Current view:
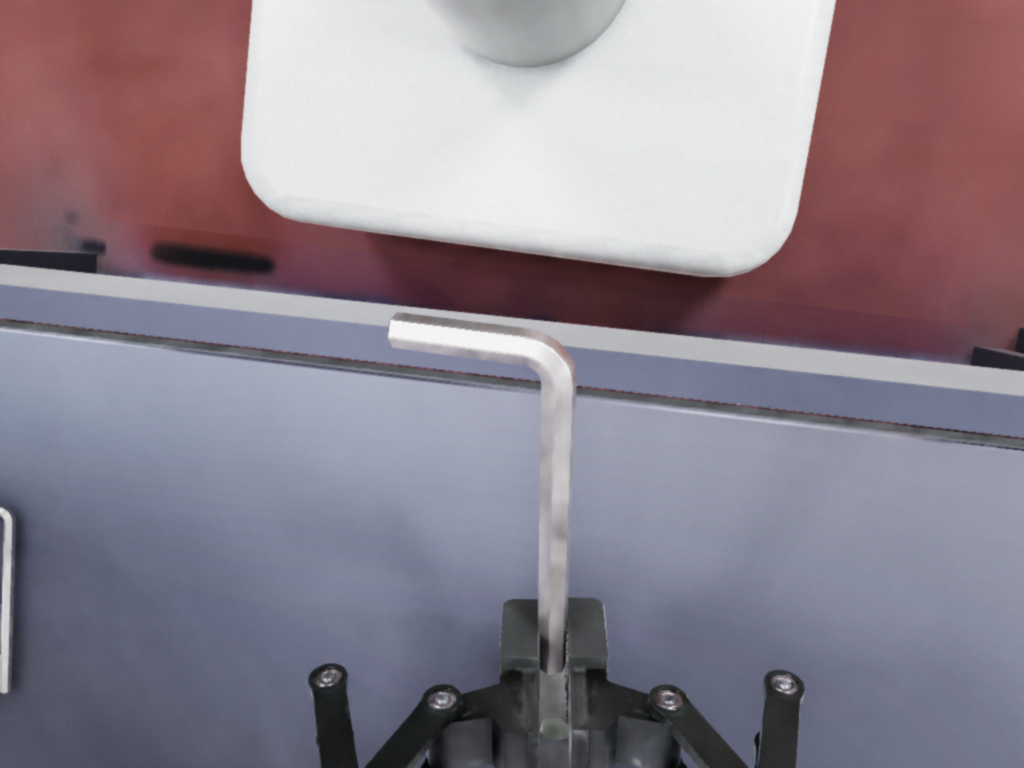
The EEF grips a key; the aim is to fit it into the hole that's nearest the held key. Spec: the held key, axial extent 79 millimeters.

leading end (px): (551, 664)
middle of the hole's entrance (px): (555, 729)
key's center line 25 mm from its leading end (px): (553, 578)
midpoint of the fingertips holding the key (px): (551, 627)
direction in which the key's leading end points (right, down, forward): [0.01, 0.85, 0.53]
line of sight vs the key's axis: 40°
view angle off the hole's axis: 48°
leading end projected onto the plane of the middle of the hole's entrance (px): (543, 743)
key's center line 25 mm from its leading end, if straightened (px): (562, 562)
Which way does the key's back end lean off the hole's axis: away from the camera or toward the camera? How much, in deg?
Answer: 12° toward
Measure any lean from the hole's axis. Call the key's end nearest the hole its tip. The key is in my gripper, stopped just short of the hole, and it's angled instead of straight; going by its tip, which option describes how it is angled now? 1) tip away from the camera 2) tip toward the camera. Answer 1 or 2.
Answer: 1
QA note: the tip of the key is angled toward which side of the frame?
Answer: Right
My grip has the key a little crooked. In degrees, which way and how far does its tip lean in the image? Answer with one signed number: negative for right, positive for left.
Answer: -3°
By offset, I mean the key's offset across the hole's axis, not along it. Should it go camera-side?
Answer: No.
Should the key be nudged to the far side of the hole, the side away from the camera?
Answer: Yes
